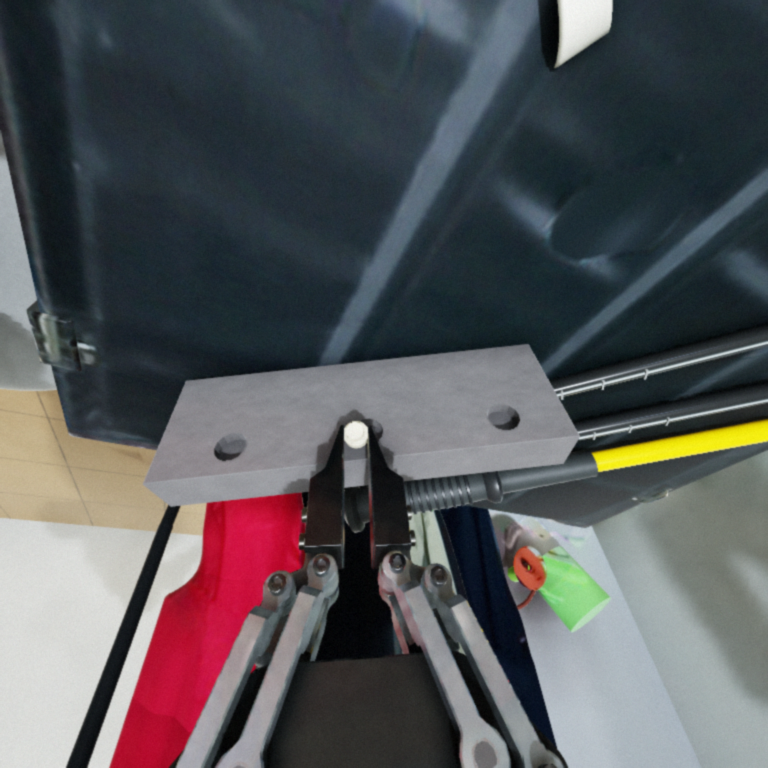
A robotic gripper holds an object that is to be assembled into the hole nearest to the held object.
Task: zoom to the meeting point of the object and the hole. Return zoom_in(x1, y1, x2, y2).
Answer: zoom_in(300, 390, 410, 500)
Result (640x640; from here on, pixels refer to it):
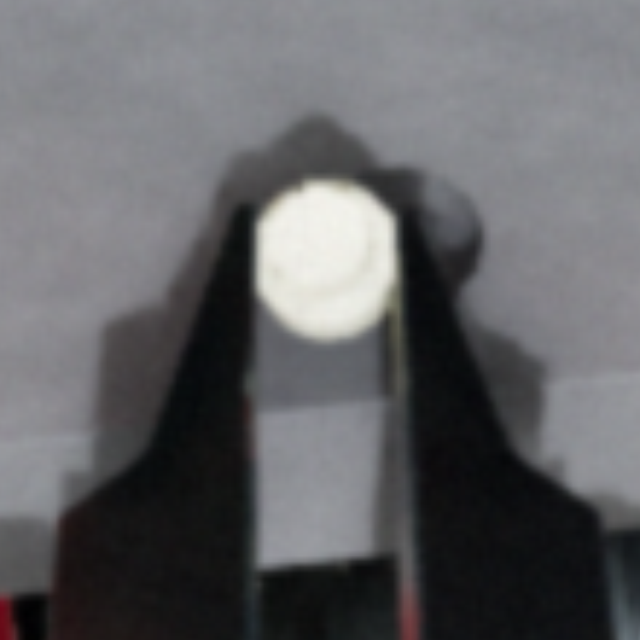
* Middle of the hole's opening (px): [390, 241]
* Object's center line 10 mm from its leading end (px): [317, 236]
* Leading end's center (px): [332, 270]
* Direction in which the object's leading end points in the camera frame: [0.04, 0.40, 0.92]
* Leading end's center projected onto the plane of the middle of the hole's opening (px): [338, 298]
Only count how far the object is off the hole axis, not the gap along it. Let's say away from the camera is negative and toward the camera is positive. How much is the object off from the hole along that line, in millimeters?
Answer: +4.5 mm
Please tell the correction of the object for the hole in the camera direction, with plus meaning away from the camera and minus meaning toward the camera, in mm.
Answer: +4.5 mm
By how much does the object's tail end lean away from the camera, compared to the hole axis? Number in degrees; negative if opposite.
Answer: -19
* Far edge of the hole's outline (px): [374, 168]
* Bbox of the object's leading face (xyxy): [259, 200, 404, 341]
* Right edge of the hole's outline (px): [482, 222]
